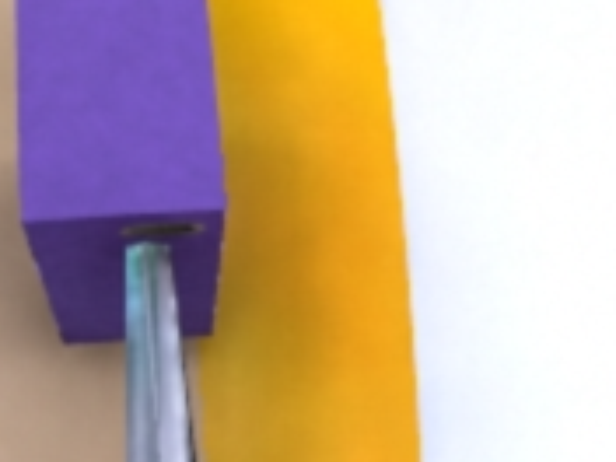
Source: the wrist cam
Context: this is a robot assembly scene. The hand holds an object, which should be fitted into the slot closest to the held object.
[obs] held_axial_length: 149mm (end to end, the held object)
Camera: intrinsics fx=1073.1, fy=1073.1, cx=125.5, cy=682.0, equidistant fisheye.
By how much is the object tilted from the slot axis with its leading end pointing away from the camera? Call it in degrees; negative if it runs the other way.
-5
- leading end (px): (147, 242)
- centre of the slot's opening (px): (162, 229)
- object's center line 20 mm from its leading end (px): (154, 352)
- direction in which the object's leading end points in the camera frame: [-0.05, -0.99, -0.09]
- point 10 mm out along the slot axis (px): (165, 281)
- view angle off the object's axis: 72°
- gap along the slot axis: 2.3 mm
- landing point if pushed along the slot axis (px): (147, 231)
